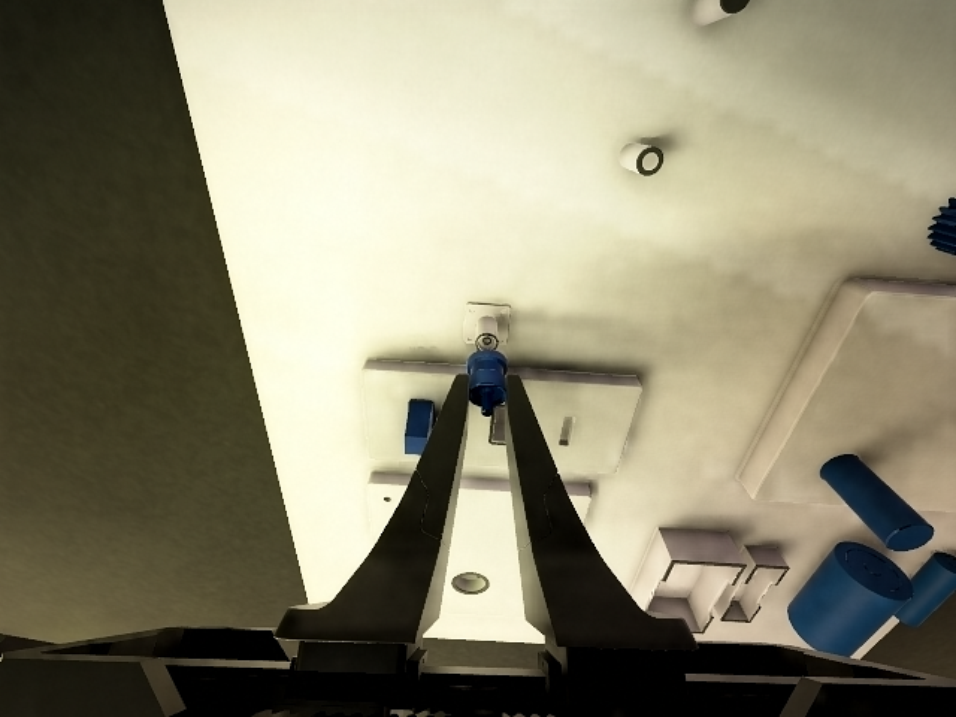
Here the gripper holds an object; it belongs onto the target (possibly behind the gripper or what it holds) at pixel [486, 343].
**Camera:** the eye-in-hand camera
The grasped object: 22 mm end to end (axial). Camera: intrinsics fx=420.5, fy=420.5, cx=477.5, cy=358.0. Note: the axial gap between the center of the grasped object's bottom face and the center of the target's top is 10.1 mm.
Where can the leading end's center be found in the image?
(487, 363)
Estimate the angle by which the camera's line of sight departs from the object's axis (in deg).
47°
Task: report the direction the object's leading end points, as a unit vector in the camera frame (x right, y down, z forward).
[0.01, -0.72, 0.69]
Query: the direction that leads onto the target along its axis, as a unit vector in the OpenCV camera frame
[0.02, -0.51, 0.86]
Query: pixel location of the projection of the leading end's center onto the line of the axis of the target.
(486, 357)
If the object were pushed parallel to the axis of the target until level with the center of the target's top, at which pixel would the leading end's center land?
(487, 348)
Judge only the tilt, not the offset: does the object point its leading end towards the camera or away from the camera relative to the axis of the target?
Towards
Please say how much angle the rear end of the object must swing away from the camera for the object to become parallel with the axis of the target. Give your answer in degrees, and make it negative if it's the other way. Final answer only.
-16
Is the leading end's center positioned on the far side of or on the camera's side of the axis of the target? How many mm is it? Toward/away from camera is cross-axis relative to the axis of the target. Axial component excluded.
Far side, 2 mm
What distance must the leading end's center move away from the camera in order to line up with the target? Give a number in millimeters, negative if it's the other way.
-2
